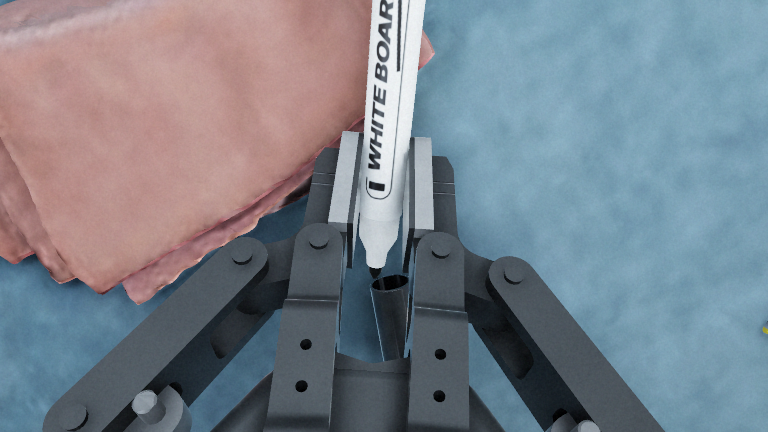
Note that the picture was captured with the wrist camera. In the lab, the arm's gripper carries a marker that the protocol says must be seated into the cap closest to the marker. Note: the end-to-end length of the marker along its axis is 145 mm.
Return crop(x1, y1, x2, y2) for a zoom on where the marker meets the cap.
crop(290, 190, 450, 350)
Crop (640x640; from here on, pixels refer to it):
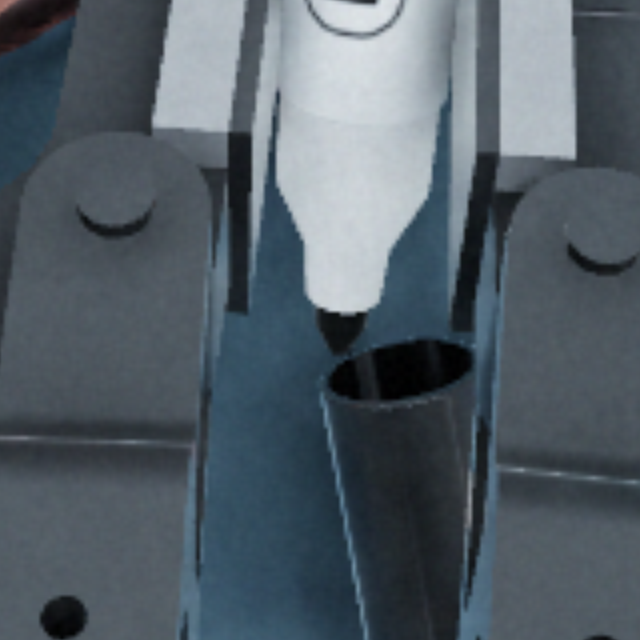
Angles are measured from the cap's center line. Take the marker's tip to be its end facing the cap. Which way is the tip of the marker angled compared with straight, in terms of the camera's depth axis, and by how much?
Away from the camera, 14.3°
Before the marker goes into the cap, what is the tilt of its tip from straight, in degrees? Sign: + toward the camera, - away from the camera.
-14.3°
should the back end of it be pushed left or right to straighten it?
left
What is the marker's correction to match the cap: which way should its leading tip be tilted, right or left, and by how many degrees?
Right, 13.0 degrees
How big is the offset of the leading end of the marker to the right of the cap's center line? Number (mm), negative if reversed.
-5.1
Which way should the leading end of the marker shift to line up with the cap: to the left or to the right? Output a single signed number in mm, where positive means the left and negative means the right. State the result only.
-5.1
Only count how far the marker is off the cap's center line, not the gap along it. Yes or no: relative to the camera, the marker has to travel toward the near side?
No
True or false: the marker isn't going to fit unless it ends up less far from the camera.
False
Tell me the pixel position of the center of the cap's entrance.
(401, 370)
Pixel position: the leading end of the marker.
(338, 350)
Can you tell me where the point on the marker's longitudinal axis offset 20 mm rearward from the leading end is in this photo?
(355, 150)
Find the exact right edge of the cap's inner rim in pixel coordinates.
(474, 356)
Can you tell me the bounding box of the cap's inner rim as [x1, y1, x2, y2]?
[328, 341, 474, 401]
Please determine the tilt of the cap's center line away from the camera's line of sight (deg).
68.2°
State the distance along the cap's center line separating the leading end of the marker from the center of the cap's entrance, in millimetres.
3.5 mm
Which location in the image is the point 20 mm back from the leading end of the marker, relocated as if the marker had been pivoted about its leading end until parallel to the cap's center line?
(298, 132)
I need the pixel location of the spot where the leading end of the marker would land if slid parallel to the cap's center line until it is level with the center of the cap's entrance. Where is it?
(345, 387)
